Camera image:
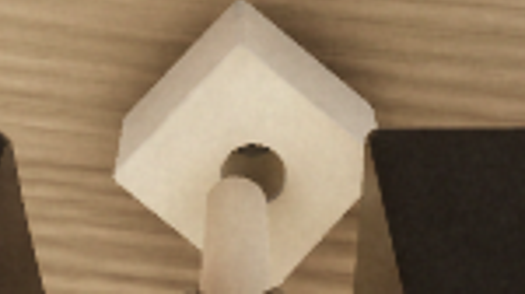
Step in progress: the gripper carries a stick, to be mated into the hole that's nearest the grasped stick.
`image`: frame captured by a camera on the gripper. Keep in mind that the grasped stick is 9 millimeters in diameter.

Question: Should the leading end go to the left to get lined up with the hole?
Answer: No
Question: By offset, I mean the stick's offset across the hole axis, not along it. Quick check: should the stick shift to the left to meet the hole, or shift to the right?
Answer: It should shift to the right.
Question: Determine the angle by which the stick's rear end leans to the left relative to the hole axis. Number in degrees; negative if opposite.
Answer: 1
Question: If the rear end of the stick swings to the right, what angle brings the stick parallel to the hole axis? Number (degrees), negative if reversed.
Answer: 1
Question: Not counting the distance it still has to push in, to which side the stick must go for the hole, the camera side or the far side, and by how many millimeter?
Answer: To the camera side, 3 mm.
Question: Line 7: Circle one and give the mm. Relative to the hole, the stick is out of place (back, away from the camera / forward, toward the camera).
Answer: Back, away from the camera, 3 mm
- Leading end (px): [236, 204]
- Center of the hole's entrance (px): [253, 176]
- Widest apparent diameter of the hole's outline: 64 px
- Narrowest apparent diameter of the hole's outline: 59 px
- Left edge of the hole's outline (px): [221, 176]
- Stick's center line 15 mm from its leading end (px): [235, 271]
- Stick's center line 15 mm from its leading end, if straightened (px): [236, 272]
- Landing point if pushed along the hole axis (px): [236, 197]
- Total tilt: 1°
